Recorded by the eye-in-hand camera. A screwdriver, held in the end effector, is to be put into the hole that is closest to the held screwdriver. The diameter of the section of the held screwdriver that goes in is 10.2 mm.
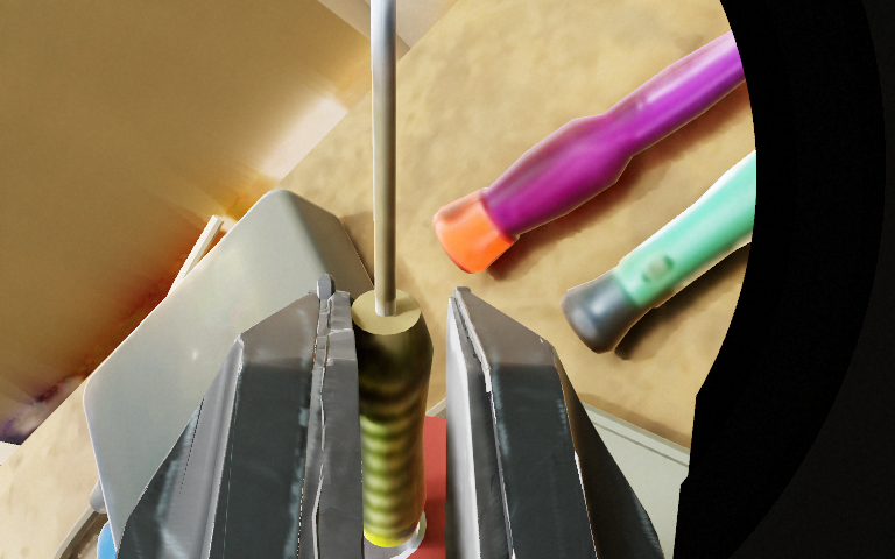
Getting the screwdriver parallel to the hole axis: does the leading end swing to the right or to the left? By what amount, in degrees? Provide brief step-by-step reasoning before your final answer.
Leading end at (389, 522)
50 mm back along its center line: (384, 244)
If it were straight, that would be at (370, 244)
The difference has a component of 14.5 px to the right
At about 9.31 px/mm, that's 14.5 / 9.31 = 1.6 mm
Its rear end leans asin(1.6 / 50) = 2° that way, so its leading end points to the left
Final answer: 2° right

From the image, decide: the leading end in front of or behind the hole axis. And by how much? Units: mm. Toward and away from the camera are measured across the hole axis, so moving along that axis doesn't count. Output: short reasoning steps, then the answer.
Leading end at (389, 522), hole at (377, 524)
Gap along the axis ≈ 0.5 mm
Pushed straight in, it lands at (389, 524)
Its miss has a component of 1.3 px toward the viewer
Scale that way ≈ 5.92 px/mm
Offset = 1.3 / 5.92 = 0.2 mm
Final answer: 0.2 mm in front
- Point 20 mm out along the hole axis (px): (369, 431)
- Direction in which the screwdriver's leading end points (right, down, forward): [-0.03, 0.76, 0.65]
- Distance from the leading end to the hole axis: 1.7 mm
